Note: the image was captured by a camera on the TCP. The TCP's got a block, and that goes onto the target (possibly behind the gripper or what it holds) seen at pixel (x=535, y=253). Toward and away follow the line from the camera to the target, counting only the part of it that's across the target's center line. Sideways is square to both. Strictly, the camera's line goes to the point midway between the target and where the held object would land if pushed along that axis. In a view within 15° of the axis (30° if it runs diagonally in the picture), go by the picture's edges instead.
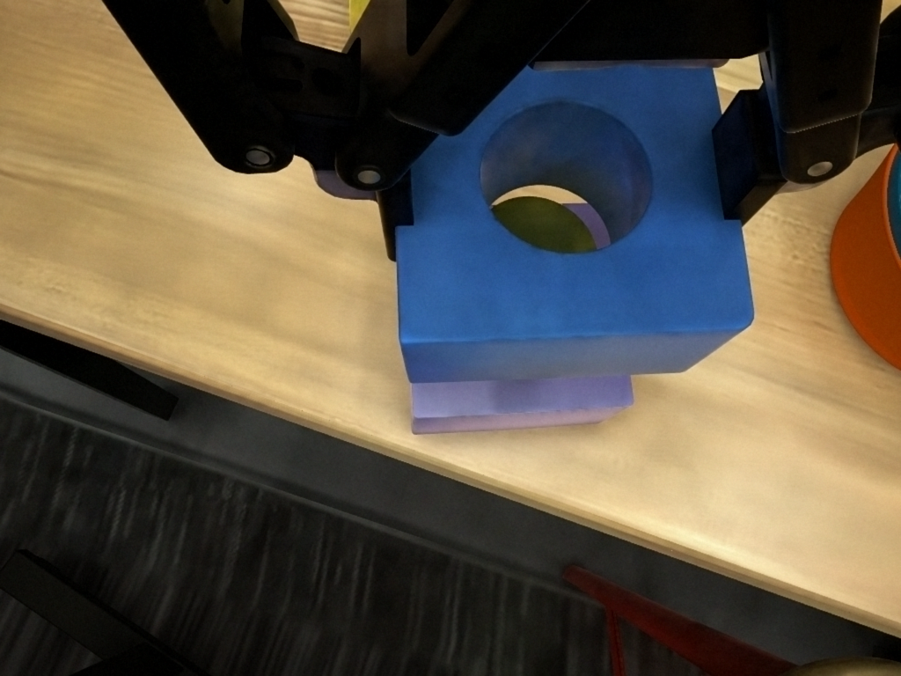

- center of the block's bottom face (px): (540,245)
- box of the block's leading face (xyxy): [402, 124, 695, 384]
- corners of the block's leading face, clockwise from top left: (402,132), (657,124), (695,373), (408,384)
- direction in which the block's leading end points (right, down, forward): [-0.01, 0.28, 0.96]
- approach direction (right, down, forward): [-0.08, 0.28, 0.96]
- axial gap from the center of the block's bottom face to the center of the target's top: 8.8 mm
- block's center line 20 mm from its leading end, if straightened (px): (557,212)
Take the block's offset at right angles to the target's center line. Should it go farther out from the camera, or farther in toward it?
Farther out from the camera, 1.7 mm.
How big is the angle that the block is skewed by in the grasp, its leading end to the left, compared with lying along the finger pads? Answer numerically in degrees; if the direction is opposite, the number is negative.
-1
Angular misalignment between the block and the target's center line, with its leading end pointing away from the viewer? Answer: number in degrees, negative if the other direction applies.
2
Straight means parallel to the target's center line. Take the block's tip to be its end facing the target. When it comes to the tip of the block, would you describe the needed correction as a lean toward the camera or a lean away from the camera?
Toward
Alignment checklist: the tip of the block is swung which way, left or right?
right
